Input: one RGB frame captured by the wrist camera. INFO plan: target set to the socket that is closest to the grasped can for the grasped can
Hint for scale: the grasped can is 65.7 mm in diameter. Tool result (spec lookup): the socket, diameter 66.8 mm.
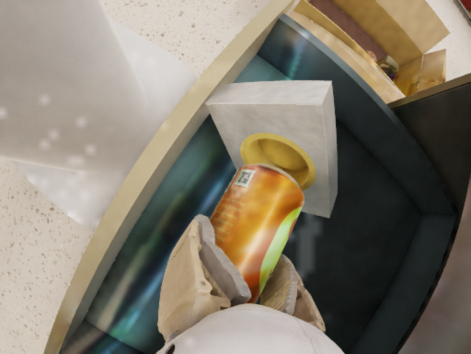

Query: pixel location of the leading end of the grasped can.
[274, 178]
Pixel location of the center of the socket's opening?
[276, 165]
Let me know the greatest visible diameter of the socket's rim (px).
69
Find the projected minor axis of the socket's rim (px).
42
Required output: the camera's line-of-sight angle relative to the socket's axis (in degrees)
53
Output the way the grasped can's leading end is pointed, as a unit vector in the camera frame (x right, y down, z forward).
[0.47, -0.82, 0.32]
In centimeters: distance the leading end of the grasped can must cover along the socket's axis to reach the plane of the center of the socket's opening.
2.00 cm
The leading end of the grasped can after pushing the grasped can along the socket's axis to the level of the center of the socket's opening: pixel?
[282, 163]
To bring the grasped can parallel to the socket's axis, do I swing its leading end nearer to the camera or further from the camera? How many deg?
11 degrees further
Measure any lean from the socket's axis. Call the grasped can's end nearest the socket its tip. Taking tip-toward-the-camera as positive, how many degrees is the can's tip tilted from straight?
11 degrees
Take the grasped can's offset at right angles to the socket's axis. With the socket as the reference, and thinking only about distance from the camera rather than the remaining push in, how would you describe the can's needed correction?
Further from the camera
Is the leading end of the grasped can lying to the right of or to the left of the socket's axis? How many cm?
0.42 cm right
